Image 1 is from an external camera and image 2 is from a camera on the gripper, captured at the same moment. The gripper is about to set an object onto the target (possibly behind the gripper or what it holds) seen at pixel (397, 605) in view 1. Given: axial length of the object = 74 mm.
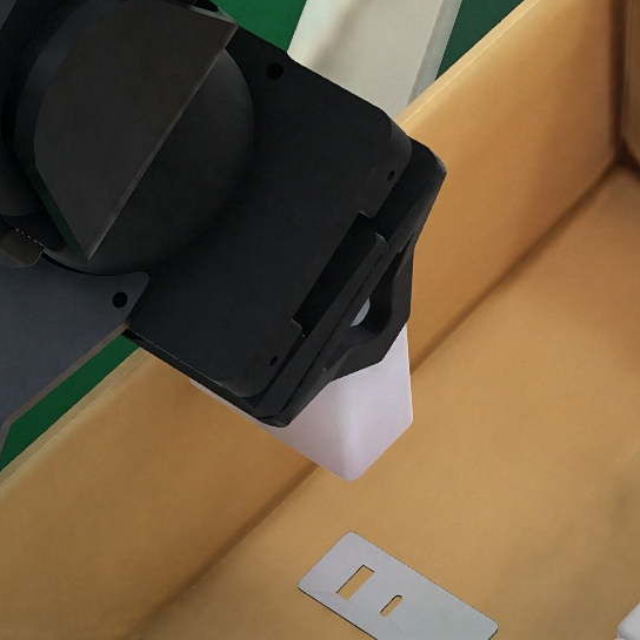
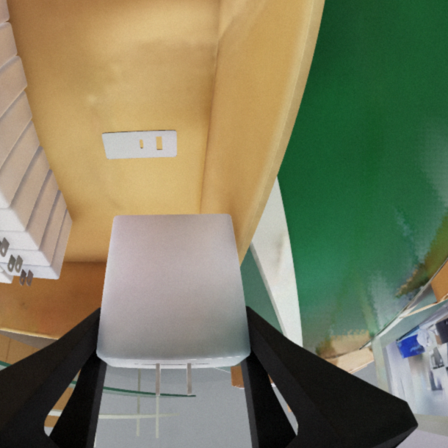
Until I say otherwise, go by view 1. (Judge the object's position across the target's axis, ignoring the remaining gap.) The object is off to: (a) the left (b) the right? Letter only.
a
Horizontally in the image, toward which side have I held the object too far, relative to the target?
The left.
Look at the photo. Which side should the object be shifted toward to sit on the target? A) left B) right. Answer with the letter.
B
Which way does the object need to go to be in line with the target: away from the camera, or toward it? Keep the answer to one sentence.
It needs to go toward the camera.
